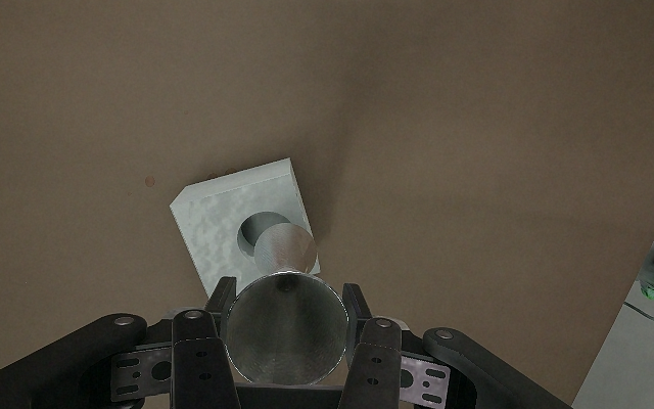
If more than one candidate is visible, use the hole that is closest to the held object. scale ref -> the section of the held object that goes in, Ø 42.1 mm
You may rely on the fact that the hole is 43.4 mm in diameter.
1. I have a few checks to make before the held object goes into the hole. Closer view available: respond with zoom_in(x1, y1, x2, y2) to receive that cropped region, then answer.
zoom_in(160, 99, 470, 409)
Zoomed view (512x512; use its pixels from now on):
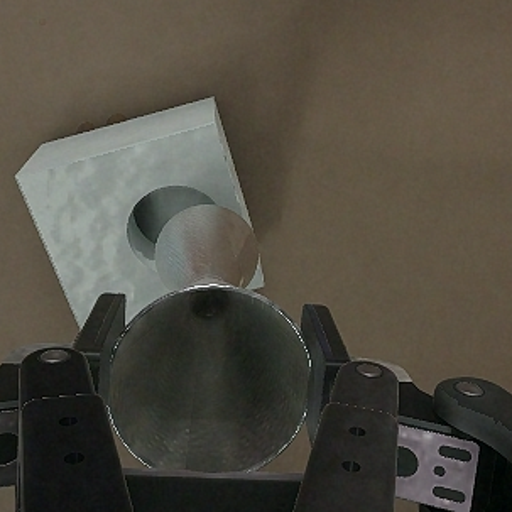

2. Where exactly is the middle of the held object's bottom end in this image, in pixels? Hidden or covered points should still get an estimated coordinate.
[207, 255]

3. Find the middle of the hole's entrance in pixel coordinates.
[176, 231]

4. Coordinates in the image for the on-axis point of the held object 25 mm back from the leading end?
[207, 272]

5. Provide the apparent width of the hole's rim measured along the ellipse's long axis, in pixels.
99 px

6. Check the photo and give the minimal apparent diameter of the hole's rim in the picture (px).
89 px

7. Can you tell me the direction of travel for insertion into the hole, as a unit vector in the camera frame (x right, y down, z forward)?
[-0.11, -0.33, 0.94]

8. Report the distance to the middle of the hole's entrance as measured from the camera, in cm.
28.7 cm

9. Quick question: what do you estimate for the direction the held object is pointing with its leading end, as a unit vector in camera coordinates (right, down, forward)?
[-0.11, -0.13, 0.98]

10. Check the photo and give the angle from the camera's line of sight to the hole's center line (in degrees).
24 deg

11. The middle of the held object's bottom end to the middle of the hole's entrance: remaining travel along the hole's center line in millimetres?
25.7 mm

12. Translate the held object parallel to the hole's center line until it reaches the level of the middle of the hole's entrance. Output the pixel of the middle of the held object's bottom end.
[206, 229]

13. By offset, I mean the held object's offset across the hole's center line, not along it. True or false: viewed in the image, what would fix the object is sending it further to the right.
False

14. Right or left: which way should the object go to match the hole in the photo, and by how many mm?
Left, 13.3 mm

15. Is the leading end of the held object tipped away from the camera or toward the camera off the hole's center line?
away

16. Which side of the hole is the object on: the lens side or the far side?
the lens side

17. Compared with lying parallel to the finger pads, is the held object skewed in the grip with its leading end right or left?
left
